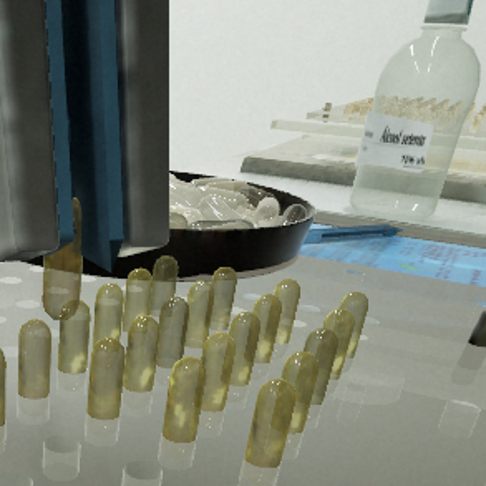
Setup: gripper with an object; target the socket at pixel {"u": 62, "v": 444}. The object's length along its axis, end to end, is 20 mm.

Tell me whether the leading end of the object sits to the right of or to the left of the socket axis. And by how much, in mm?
Left, 1.5 mm

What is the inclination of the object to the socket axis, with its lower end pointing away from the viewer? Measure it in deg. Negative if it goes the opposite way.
+3

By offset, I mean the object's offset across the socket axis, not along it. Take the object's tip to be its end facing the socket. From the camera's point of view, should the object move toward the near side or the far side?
Toward the near side.

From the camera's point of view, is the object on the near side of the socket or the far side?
The far side.
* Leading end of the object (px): x=59, y=319
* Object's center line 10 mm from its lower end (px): x=63, y=259
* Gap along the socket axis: 18.8 mm
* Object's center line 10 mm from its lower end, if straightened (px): x=62, y=258
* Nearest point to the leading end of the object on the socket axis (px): x=67, y=337
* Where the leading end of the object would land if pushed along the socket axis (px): x=54, y=422
